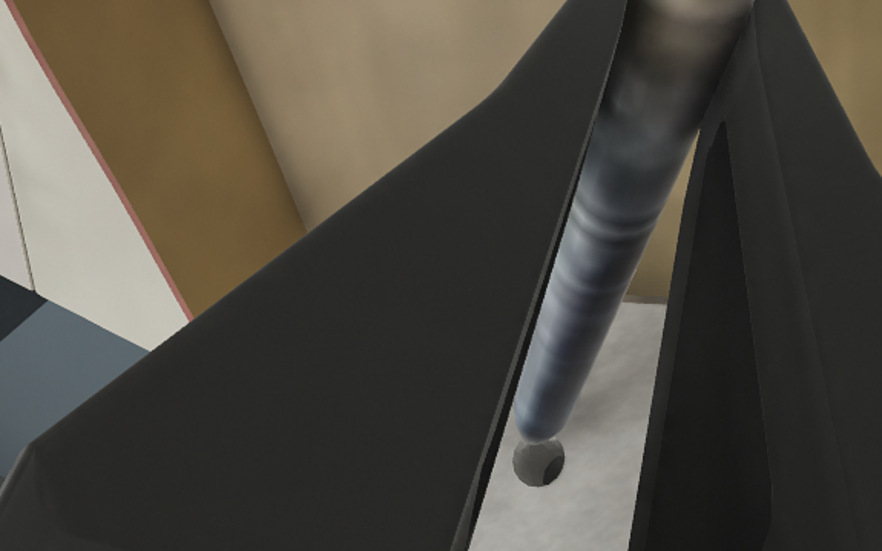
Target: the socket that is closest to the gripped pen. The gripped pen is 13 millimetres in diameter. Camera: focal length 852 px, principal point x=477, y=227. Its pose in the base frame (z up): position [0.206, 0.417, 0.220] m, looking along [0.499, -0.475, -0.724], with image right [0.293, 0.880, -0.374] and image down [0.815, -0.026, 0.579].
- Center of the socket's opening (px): x=538, y=458
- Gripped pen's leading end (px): x=533, y=432
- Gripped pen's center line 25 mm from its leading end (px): x=545, y=397
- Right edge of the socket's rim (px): x=565, y=456
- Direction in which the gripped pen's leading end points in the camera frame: [-0.05, 0.52, 0.86]
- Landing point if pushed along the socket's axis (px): x=544, y=441
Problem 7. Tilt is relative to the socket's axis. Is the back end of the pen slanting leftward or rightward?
It slants rightward.
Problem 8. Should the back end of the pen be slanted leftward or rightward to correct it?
It should be slanted leftward.
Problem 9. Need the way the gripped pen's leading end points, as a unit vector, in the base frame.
[0.83, -0.47, -0.30]
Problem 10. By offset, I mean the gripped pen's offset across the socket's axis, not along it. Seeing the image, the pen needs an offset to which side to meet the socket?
The left
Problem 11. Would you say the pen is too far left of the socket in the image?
No
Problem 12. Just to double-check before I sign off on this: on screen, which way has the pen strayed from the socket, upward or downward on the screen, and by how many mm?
Upward, 4.2 mm
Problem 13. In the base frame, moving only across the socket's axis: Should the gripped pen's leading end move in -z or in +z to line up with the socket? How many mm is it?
+z, 4.1 mm
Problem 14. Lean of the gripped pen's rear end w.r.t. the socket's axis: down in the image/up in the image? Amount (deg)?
Up, 1°
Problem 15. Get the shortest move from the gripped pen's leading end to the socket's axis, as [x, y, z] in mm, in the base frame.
[2.1, -0.9, 4.1]
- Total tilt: 26°
